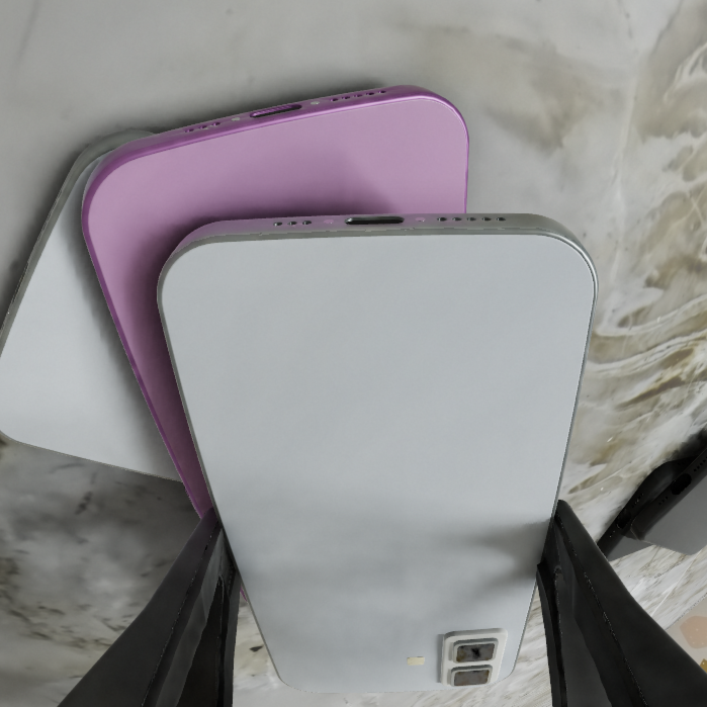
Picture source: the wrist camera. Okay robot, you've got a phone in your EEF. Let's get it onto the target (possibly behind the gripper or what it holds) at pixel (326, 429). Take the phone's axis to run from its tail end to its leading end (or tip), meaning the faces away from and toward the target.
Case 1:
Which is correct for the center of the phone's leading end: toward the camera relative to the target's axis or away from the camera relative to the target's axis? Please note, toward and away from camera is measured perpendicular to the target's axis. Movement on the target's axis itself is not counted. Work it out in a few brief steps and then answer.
Leading end at (387, 529), target at (326, 429)
Gap along the axis ≈ 23.3 mm
Pushed straight on, it lands at (348, 457)
Its miss has a component of 35.1 px away from the camera
Scale that way ≈ 2.63 px/mm
Offset = 35.1 / 2.63 = 13.3 mm
Answer: Away
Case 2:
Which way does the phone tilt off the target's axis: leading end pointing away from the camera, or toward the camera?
Away
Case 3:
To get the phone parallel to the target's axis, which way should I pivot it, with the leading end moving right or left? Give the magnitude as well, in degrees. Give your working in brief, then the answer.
Leading end at (387, 529)
10 mm back along its center line: (388, 563)
If it were straight, that would be at (407, 563)
The difference has a component of 16.5 px left
At about 4.6 px/mm, that's 16.5 / 4.6 = 3.6 mm
Its tail end leans asin(3.6 / 10) = 21° that way, so its leading end points right
Answer: Left, 21 degrees
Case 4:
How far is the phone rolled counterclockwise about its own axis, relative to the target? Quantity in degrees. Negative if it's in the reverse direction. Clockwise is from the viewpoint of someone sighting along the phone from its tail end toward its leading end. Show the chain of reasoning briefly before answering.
Across its leading end, its midline runs from (233, 529) to (542, 520)
Matched to the target, that would run from (234, 534) to (543, 515)
So it's rolled about 3° clockwise
Answer: -3
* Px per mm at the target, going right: 4.3
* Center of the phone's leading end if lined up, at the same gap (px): (365, 504)
